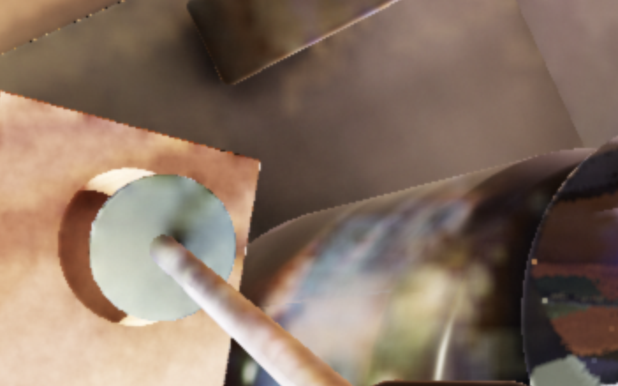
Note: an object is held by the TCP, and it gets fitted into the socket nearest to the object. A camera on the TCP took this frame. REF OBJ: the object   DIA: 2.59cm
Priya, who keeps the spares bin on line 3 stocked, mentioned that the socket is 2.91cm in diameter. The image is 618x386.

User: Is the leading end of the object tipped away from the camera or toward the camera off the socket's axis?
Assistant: Away

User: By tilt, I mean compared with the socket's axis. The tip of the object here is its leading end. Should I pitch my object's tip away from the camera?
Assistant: No.
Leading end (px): [161, 247]
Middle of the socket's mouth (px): [133, 246]
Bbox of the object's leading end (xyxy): [87, 173, 234, 319]
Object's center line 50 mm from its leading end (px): [231, 311]
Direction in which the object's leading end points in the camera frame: [-0.12, -0.19, 0.97]
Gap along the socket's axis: 13 mm
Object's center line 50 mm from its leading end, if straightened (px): [298, 211]
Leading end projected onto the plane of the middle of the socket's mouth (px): [135, 254]
